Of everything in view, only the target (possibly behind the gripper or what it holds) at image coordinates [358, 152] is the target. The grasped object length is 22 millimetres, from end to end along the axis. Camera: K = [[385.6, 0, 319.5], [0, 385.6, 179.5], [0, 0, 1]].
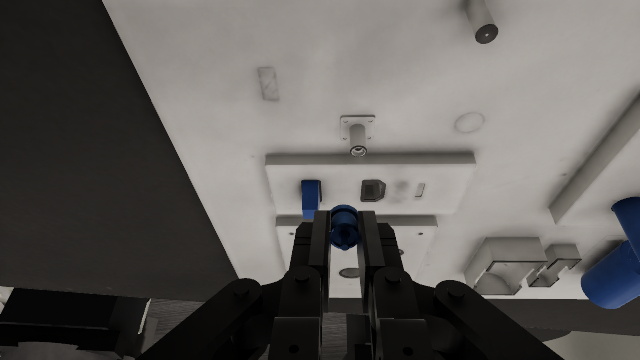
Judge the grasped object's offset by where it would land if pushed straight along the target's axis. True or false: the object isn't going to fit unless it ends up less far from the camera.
True
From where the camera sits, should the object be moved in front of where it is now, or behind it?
in front
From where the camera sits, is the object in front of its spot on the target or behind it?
behind
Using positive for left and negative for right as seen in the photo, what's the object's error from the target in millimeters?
+8.2 mm
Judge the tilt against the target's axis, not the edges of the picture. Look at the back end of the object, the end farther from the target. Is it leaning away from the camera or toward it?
Toward it
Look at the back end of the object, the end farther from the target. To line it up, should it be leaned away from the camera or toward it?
Away
